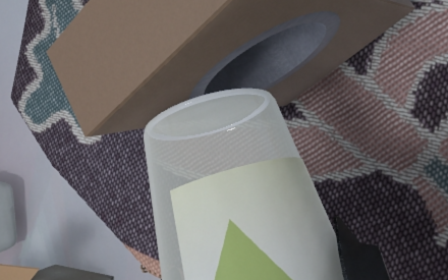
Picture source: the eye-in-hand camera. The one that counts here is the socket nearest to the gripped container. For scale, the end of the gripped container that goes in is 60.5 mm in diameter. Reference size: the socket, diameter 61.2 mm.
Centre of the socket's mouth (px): (265,65)
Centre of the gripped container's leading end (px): (206,113)
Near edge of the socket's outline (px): (259,42)
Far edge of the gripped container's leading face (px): (218,127)
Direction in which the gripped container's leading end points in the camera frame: [-0.30, -0.89, 0.34]
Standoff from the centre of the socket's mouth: 8 mm
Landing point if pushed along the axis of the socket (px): (198,97)
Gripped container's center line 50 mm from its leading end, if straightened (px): (266,222)

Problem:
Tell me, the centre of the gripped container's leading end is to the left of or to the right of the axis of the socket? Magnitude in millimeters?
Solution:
Left, 32 mm

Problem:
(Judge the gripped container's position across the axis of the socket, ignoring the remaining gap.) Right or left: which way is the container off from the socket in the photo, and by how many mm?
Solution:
Left, 32 mm

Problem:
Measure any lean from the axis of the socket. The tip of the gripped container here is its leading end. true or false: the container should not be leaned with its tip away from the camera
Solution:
true

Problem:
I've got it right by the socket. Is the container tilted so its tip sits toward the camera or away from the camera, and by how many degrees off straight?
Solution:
Tip away from the camera, 3°

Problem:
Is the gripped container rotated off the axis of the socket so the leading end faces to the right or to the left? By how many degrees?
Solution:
Right, 11°

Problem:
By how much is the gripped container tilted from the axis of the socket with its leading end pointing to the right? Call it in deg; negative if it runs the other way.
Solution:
11

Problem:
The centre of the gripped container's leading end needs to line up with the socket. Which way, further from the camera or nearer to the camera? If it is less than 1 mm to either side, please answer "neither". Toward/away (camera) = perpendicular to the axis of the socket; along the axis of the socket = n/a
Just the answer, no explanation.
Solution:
Further

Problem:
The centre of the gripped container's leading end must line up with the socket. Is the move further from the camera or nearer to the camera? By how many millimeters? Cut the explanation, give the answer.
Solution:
Further, 9 mm
